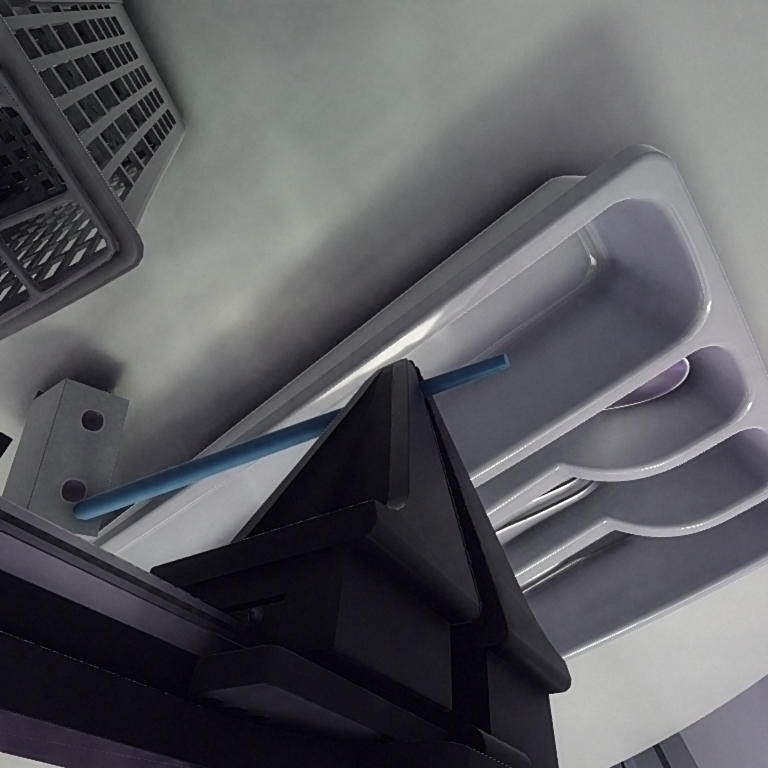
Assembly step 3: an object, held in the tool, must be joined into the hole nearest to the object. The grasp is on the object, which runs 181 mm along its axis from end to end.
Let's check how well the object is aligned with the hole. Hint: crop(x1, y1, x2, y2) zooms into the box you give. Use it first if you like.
crop(30, 450, 140, 560)
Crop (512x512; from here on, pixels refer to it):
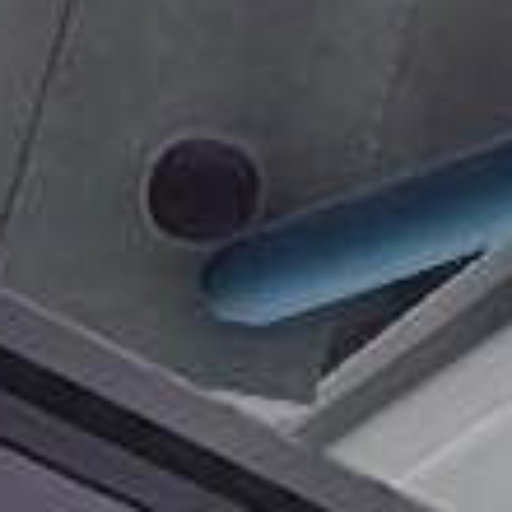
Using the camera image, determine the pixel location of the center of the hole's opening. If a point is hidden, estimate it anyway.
(204, 190)
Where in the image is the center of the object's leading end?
(242, 283)
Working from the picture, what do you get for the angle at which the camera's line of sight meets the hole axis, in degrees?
24.6 degrees
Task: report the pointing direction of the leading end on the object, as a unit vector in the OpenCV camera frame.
[-0.82, 0.31, 0.48]
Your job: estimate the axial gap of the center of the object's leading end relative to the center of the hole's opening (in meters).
0.002 m
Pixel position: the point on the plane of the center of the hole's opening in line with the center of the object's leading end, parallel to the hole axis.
(232, 286)
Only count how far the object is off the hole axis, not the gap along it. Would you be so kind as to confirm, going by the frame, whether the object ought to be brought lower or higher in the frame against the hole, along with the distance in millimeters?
Higher, 9 mm
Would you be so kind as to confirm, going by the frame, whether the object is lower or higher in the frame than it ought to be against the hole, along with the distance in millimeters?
Lower, 9 mm
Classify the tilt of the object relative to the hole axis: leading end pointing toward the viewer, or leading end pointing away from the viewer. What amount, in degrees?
Toward, 6.0 degrees
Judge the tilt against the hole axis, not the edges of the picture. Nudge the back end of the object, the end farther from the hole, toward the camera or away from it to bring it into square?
Toward the camera
